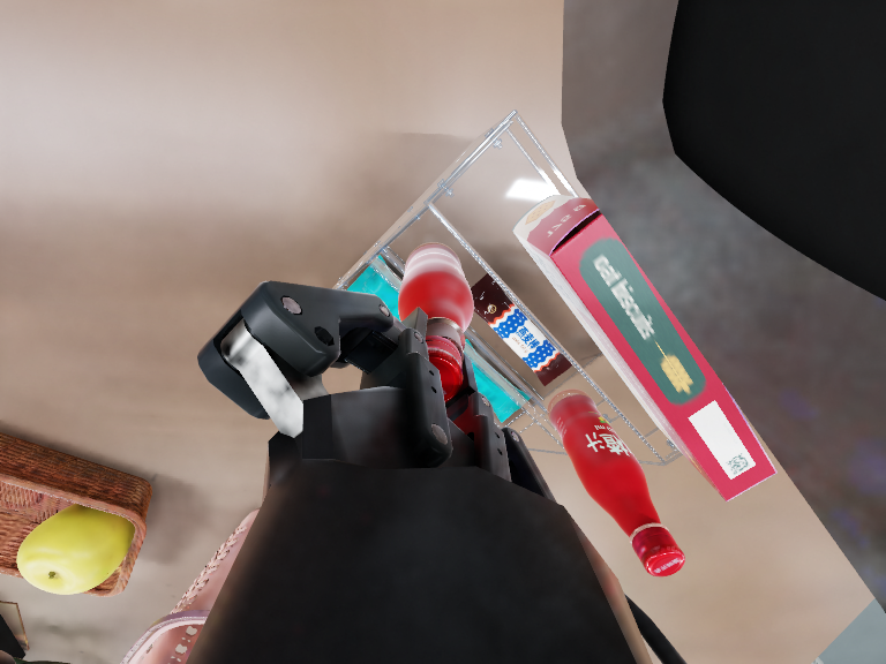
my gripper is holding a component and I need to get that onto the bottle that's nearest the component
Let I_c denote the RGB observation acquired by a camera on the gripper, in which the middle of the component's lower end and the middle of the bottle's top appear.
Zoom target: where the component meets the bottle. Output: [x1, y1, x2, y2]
[380, 300, 500, 420]
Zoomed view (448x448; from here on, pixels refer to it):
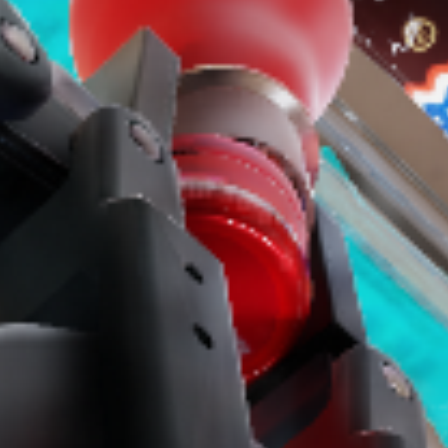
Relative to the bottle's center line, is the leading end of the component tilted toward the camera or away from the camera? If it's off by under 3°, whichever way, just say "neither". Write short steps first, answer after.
Leading end at (195, 230)
10 mm back along its center line: (193, 268)
If it were straight, that would be at (196, 268)
The difference has a component of 0.7 px toward the camera
At about 7.14 px/mm, that's 0.7 / 7.14 = 0.1 mm
Its tail end leans asin(0.1 / 10) = 1° that way, so its leading end points away from the camera
=> neither
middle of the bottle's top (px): (224, 217)
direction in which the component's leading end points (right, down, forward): [-0.01, -0.39, 0.92]
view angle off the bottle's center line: 28°
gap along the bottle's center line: 3.2 mm
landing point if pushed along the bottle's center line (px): (195, 218)
